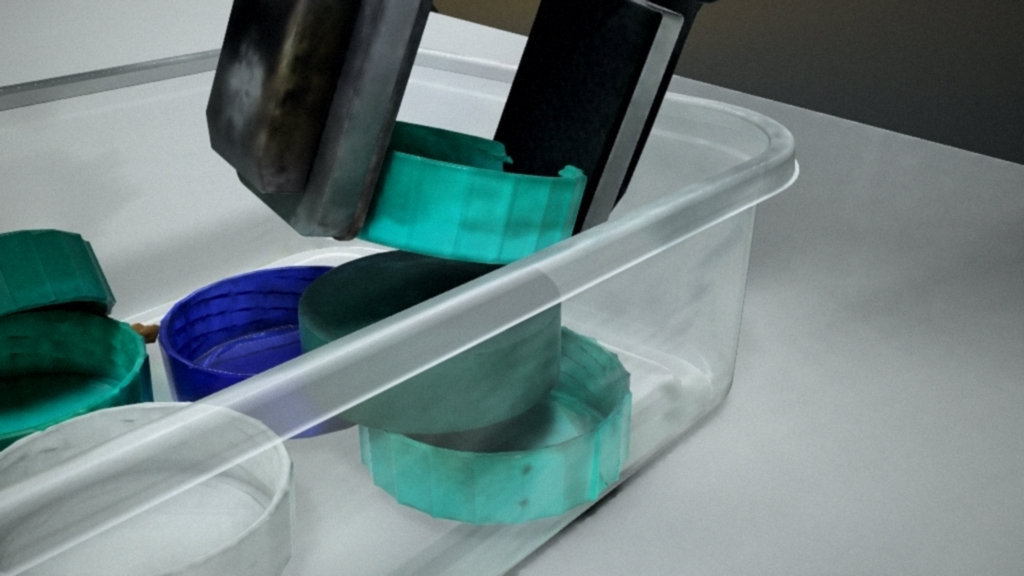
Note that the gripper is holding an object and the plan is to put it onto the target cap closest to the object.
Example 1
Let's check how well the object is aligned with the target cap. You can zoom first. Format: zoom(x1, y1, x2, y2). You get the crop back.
zoom(240, 0, 770, 530)
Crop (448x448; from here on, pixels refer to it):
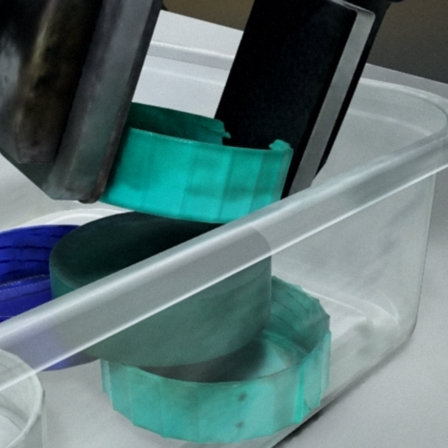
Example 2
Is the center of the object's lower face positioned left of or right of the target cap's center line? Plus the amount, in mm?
left, 0.4 mm
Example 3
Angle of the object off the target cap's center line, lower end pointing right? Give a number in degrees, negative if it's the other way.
-13
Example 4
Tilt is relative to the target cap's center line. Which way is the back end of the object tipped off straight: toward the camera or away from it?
The back end is tipped away from the camera.
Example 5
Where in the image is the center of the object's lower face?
x=156, y=192
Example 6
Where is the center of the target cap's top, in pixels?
x=161, y=250
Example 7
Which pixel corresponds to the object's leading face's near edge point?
x=163, y=219
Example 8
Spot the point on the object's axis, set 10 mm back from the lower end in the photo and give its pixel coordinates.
x=168, y=133
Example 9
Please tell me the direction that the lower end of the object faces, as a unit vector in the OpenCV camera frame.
[-0.20, 0.95, 0.22]
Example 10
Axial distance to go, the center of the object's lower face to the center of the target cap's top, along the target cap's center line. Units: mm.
10.7 mm
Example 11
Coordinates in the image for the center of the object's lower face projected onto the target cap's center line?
x=159, y=192
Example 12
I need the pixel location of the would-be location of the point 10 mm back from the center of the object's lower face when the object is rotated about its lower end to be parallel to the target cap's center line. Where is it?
x=154, y=134
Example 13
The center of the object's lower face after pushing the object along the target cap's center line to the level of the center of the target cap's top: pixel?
x=158, y=251
